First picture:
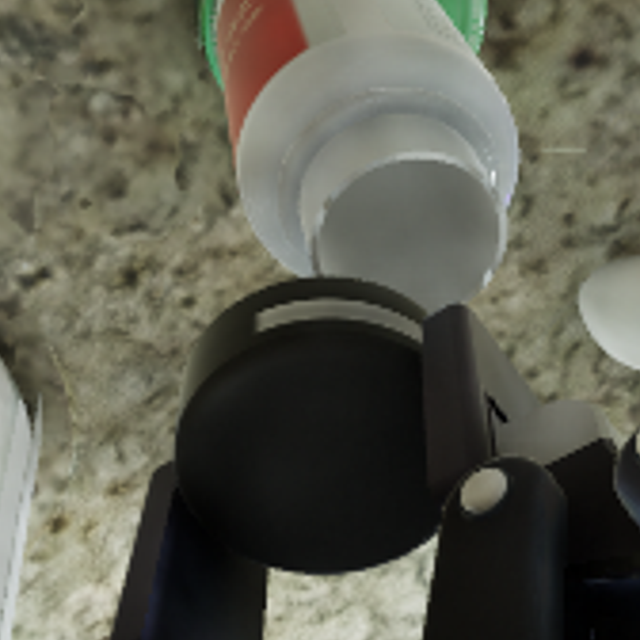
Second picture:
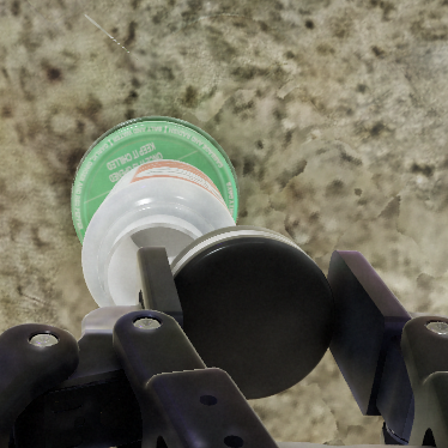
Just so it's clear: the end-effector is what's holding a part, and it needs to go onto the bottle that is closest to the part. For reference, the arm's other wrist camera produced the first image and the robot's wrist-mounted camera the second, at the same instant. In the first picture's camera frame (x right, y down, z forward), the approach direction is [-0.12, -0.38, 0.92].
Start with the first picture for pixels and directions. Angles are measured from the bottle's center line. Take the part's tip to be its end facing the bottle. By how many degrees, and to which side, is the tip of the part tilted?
5.3° to the right

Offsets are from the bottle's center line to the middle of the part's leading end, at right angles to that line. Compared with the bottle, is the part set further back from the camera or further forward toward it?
Further back
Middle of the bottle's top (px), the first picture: [409, 241]
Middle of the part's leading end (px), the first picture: [322, 393]
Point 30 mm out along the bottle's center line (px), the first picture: [457, 362]
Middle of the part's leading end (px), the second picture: [238, 303]
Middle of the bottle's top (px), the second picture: [159, 278]
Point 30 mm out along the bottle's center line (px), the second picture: [157, 309]
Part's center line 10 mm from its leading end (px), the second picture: [245, 317]
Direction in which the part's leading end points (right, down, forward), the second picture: [0.03, -0.29, 0.96]
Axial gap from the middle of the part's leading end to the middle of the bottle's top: 20.7 mm
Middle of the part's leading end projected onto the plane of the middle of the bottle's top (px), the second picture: [231, 282]
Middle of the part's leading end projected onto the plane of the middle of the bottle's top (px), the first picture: [304, 307]

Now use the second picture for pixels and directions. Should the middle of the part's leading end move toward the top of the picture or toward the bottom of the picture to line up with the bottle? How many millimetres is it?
Up, 0.6 mm
